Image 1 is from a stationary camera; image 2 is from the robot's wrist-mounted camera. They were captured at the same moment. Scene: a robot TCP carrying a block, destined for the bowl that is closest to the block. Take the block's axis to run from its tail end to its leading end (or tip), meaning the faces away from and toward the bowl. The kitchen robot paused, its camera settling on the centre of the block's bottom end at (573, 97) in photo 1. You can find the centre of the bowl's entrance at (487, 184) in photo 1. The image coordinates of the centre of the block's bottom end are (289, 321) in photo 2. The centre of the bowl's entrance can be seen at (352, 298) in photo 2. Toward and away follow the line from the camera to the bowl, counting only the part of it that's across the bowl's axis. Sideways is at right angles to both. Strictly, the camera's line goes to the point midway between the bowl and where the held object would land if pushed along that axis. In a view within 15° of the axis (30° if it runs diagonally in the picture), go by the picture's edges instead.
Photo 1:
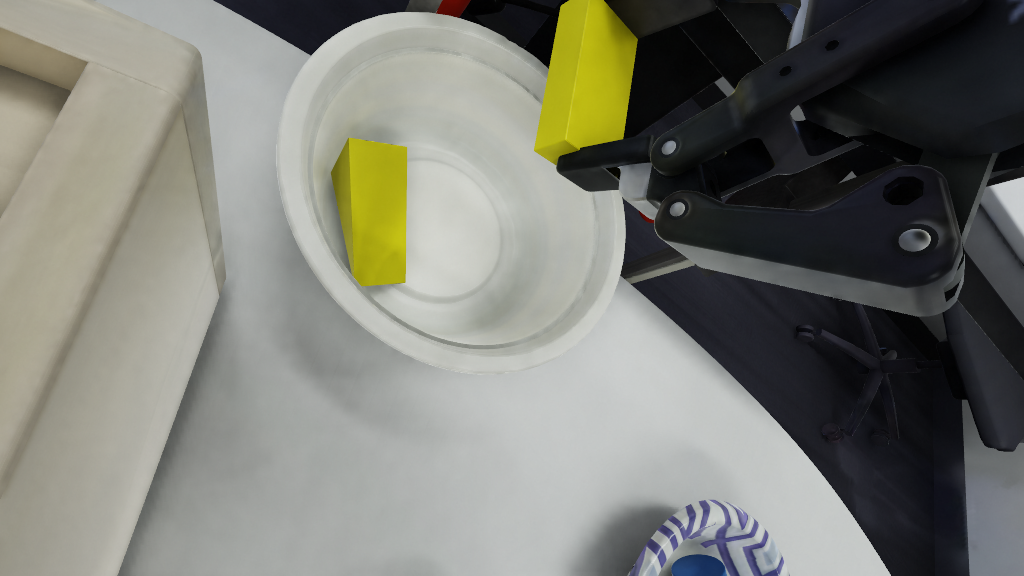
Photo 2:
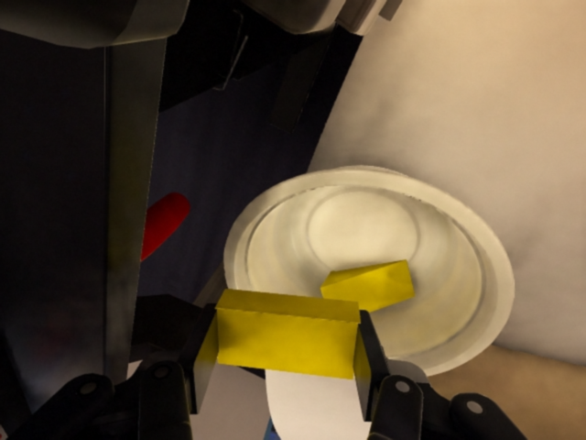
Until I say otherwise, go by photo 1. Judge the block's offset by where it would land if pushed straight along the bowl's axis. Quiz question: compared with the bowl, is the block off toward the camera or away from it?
Away from it
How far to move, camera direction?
30.3 mm toward the camera.
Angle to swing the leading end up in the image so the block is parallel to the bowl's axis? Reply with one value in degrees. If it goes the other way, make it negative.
-15
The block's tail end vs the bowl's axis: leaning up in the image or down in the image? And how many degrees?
Down, 15°
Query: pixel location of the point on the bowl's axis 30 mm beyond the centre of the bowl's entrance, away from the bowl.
(526, 150)
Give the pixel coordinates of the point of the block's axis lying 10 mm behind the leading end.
(594, 88)
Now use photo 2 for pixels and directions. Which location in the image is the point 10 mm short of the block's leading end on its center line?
(286, 336)
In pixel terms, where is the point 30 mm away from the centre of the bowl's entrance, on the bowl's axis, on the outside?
(345, 344)
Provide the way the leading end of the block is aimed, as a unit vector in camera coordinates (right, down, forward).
[0.11, -0.35, 0.93]
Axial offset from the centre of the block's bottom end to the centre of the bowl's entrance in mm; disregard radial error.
35.5 mm
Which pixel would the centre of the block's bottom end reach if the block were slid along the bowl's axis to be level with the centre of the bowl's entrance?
(306, 270)
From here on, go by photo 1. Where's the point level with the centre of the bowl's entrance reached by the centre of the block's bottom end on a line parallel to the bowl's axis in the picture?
(523, 142)
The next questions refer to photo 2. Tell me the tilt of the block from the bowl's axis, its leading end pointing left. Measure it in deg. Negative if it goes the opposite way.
6
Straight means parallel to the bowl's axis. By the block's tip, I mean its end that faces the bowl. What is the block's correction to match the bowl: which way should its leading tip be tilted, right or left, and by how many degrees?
Right, 6 degrees
